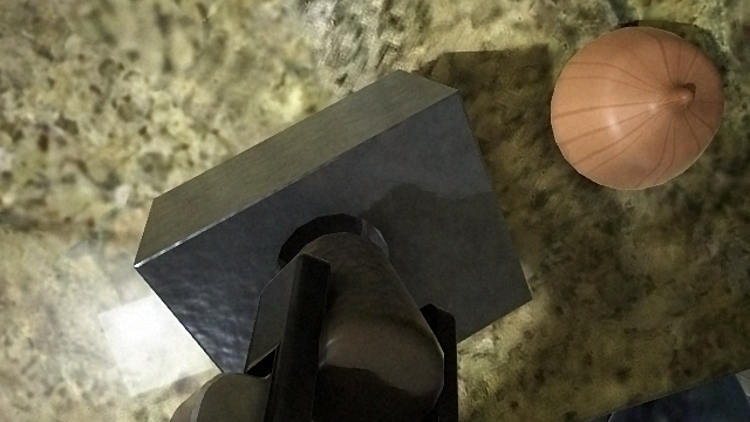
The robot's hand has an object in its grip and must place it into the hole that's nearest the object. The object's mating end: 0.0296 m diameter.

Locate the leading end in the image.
[337, 276]
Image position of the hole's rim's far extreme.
[353, 310]
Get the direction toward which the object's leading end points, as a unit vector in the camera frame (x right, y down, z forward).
[-0.24, -0.34, 0.91]
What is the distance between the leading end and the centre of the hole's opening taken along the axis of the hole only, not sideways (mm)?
1.9 mm
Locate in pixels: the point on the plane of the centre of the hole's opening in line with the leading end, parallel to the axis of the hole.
[335, 273]
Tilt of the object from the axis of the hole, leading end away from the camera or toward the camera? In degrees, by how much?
away, 3°
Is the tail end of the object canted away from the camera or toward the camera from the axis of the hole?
toward
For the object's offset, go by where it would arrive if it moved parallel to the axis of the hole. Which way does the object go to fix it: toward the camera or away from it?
Toward the camera, 1.9 mm.
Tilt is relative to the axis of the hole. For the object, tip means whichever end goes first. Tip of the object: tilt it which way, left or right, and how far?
2° to the left
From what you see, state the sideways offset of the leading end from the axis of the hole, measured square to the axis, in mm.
1.9 mm
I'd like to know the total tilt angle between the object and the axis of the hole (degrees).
4°
